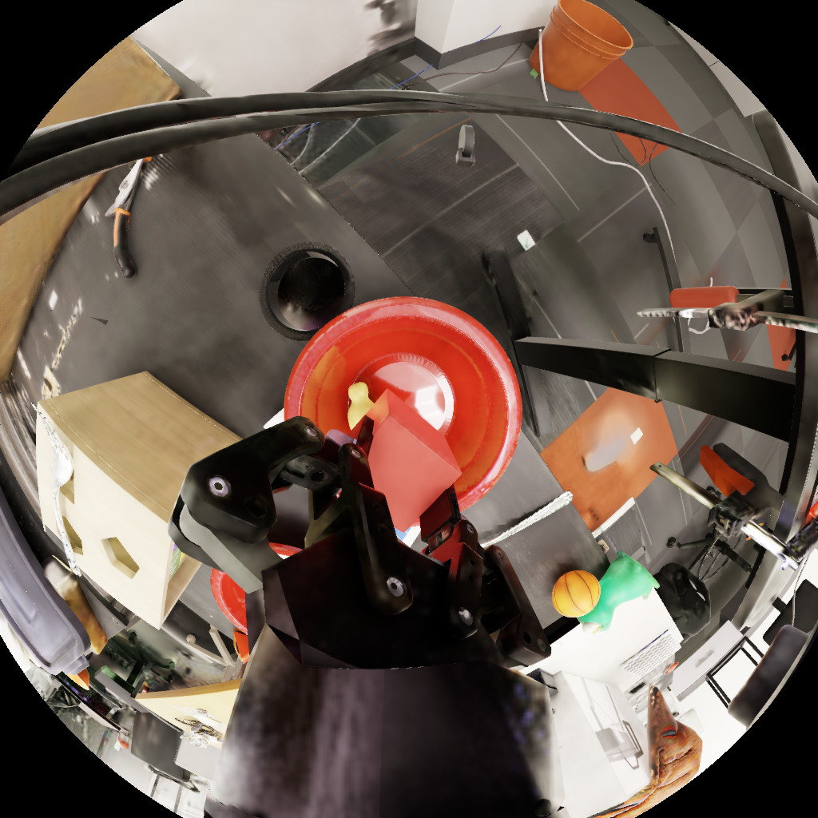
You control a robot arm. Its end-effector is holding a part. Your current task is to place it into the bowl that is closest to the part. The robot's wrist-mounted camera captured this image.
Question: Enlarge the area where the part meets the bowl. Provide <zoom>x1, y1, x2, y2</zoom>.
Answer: <zoom>230, 250, 580, 600</zoom>
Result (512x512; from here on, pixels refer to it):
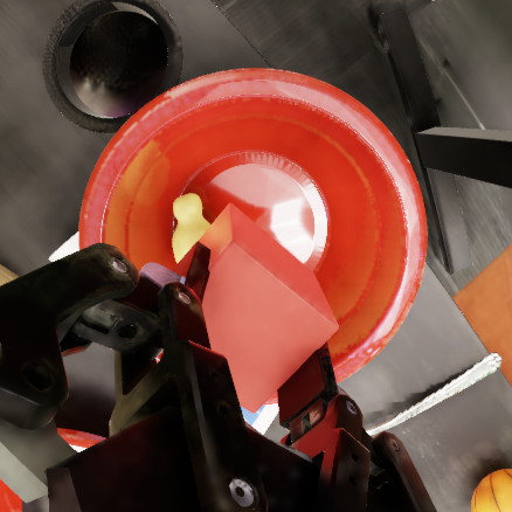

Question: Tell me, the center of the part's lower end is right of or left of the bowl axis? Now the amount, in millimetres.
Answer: Left, 8.5 mm

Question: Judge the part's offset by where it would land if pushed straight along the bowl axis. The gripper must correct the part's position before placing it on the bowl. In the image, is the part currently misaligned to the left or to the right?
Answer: To the left

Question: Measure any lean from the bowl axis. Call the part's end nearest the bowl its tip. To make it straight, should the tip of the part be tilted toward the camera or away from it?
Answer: The tip should be tilted 4° away from the camera.

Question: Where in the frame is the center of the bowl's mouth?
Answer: (255, 258)

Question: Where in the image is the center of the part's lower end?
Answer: (238, 279)

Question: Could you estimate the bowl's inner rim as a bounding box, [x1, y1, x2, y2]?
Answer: [104, 100, 401, 389]

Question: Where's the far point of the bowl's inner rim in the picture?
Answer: (270, 388)

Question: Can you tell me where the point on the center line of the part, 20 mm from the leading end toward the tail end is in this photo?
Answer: (239, 300)

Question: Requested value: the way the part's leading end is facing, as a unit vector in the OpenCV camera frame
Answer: [-0.07, -0.32, 0.95]

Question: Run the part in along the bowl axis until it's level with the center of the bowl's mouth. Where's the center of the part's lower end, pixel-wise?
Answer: (237, 260)

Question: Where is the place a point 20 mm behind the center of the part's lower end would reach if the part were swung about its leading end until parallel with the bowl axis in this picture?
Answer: (239, 296)
